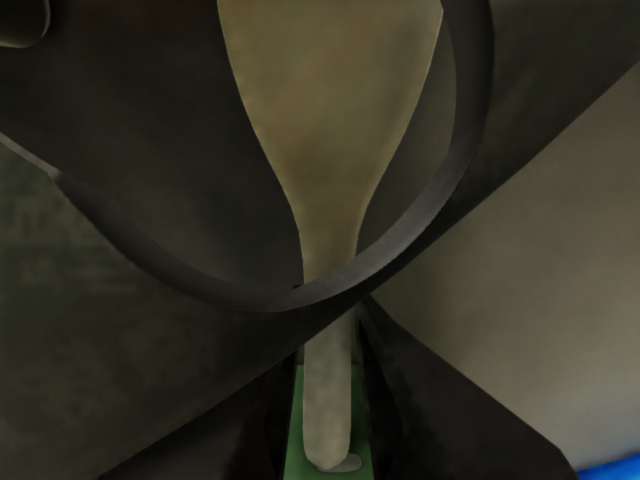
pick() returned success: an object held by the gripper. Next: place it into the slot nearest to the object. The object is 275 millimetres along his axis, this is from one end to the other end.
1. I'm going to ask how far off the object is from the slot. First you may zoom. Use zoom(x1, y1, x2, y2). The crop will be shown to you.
zoom(220, 300, 400, 480)
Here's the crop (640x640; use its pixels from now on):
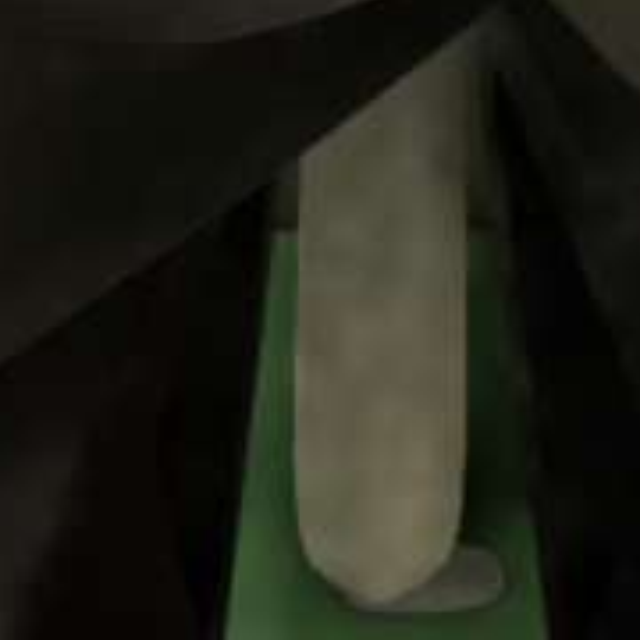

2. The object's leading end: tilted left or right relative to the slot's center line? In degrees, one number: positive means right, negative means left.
+1

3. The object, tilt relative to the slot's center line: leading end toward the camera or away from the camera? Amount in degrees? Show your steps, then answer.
If it were straight, the object would be seen about 26° from end-on
It's seen about 32° from end-on
Its rear end leans 32 - 26 = 6° away from the camera, so its leading end points toward the camera
So: toward, 6°
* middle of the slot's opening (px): (421, 577)
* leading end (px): (378, 571)
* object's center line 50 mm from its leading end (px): (381, 320)
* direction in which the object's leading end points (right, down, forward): [0.00, 0.97, 0.24]
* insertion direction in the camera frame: [0.00, 0.94, 0.34]
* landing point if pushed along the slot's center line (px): (378, 575)
